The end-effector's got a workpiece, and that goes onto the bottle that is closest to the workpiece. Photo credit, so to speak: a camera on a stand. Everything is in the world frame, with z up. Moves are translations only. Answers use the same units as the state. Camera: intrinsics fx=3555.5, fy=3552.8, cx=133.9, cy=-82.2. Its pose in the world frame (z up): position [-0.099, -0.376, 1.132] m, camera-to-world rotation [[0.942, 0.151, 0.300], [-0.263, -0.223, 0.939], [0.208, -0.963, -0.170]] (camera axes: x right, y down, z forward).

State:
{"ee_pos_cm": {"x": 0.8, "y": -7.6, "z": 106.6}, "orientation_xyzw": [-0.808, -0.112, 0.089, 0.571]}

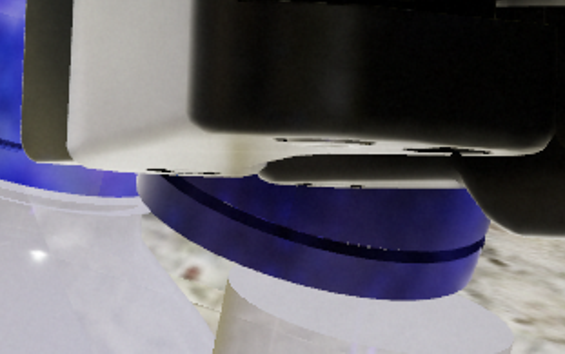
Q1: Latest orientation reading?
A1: [-0.808, -0.112, 0.089, 0.571]

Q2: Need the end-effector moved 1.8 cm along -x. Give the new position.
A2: {"x": -1.0, "y": -7.6, "z": 106.6}

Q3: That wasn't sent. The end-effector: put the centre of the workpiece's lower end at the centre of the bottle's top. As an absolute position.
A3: {"x": 1.7, "y": -7.4, "z": 105.9}
